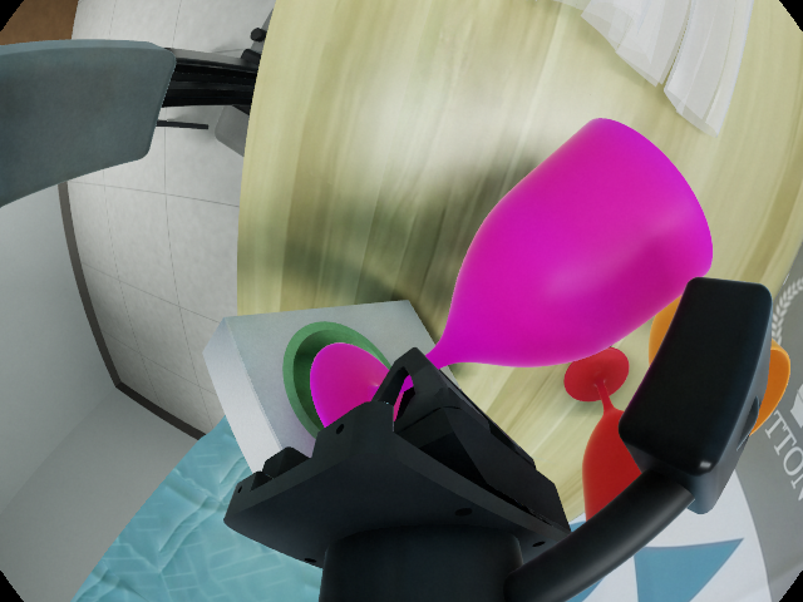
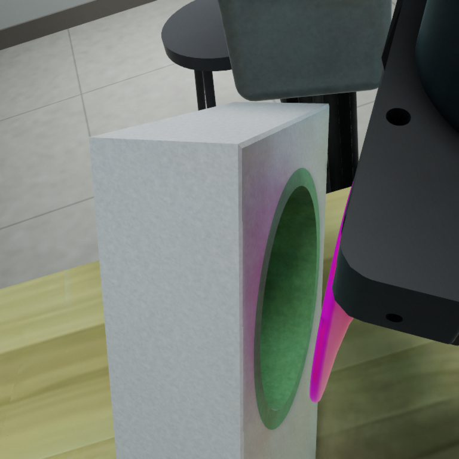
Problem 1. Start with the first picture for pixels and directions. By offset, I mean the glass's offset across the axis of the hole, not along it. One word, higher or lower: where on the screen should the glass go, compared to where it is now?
higher

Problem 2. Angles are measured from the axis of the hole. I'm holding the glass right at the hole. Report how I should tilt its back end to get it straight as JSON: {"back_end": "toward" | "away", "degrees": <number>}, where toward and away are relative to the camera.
{"back_end": "toward", "degrees": 7}

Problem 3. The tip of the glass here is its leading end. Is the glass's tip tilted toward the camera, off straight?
Yes.

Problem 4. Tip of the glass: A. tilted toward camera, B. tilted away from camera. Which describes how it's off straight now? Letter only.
A

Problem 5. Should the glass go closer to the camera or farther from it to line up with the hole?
Farther

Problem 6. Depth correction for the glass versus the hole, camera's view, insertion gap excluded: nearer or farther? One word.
farther
